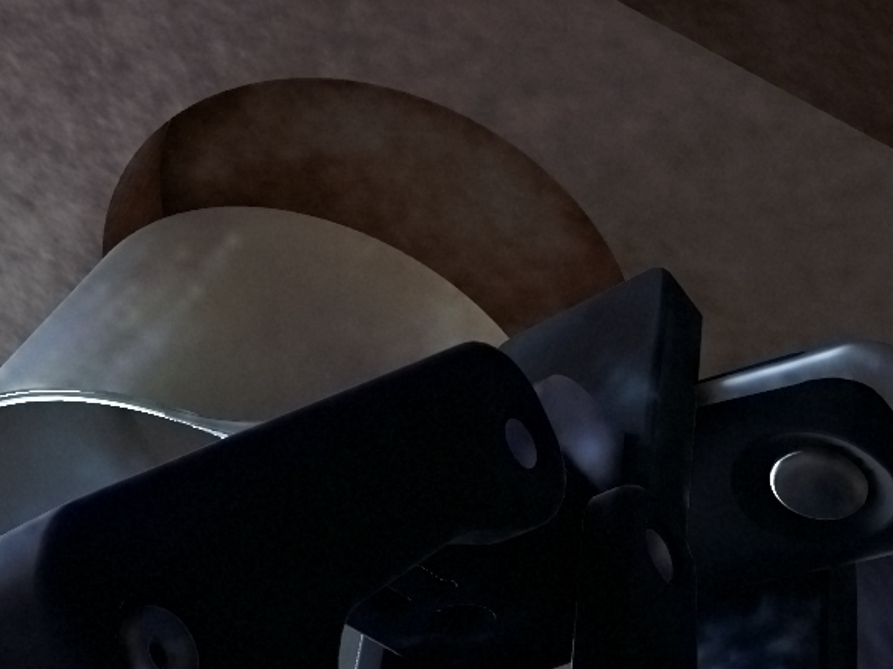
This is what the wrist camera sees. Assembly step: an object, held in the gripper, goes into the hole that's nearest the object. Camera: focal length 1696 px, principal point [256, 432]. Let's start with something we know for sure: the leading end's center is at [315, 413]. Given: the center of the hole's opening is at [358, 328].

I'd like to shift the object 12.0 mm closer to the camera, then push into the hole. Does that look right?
No. Tilt the object's rear end 5° closer to the camera, pivoting on its leading end. Then make that move, and slide it straight in.
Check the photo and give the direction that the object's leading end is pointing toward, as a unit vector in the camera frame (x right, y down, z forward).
[0.40, -0.67, 0.62]
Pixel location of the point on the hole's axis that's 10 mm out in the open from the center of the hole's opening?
[337, 370]
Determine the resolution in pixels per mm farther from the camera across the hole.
5.0
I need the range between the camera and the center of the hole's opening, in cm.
25.2 cm
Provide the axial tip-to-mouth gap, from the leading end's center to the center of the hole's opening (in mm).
7.9
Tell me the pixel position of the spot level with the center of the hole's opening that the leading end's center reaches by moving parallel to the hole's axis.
[332, 380]
